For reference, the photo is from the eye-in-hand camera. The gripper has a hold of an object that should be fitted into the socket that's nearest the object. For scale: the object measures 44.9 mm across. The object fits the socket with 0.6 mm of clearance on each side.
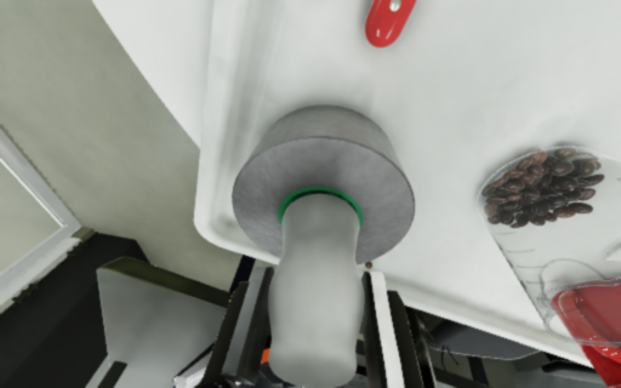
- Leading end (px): (320,225)
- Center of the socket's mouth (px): (319,220)
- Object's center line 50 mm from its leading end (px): (315,311)
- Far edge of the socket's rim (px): (317,243)
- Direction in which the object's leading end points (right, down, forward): [0.08, -0.53, 0.85]
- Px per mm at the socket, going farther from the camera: 1.1
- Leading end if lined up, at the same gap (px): (319,225)
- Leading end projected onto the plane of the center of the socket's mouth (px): (320,220)
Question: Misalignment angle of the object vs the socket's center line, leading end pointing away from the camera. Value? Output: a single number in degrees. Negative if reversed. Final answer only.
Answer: 7
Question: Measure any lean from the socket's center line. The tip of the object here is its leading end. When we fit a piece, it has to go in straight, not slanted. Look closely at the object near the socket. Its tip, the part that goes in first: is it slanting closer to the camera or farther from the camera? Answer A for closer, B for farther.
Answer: B
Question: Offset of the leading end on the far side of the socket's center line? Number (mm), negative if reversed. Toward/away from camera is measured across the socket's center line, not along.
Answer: 0
